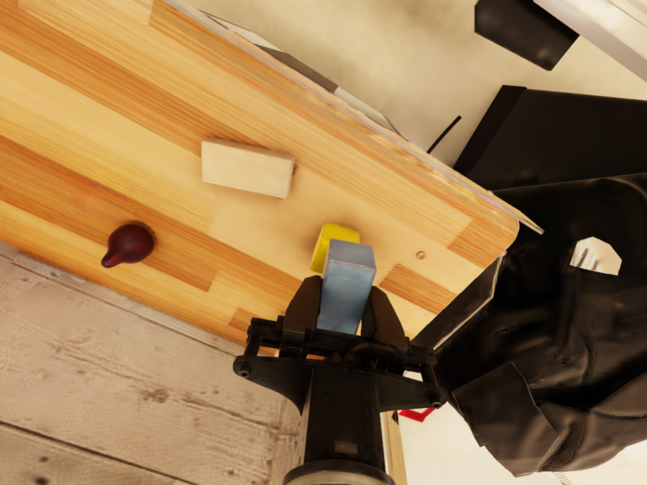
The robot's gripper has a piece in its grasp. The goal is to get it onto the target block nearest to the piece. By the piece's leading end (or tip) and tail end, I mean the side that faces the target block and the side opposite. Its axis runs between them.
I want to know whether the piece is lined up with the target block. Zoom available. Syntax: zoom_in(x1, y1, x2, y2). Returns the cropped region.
zoom_in(280, 220, 390, 330)
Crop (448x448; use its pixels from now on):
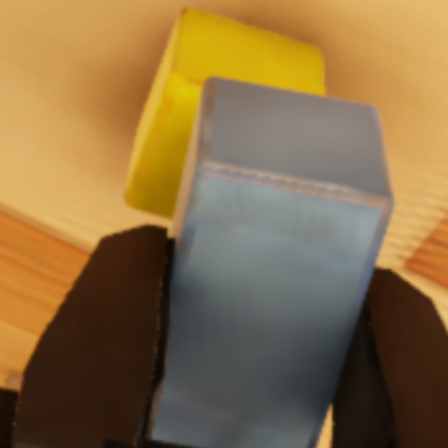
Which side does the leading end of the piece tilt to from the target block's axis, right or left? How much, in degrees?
1 degree left
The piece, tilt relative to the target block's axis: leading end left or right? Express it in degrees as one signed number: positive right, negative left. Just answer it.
-1
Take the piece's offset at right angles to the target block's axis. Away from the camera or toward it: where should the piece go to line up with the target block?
Toward it
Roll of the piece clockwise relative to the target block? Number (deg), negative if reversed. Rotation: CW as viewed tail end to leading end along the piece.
-8
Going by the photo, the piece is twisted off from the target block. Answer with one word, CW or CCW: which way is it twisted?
CCW
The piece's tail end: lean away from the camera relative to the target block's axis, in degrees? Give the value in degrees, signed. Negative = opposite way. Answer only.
-1
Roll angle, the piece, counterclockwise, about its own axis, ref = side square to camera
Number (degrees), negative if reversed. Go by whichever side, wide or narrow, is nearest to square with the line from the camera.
-12
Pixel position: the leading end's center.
[255, 236]
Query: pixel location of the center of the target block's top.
[222, 167]
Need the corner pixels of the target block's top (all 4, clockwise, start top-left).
[171, 73], [329, 123], [269, 254], [120, 208]
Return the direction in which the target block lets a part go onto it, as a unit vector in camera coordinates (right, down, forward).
[0.07, -0.49, 0.87]
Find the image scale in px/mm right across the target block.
5.5
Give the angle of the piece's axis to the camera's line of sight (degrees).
35
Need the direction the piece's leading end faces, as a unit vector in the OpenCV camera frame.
[0.06, -0.48, 0.88]
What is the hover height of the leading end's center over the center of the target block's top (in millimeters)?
13
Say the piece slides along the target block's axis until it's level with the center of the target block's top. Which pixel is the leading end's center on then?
[256, 195]
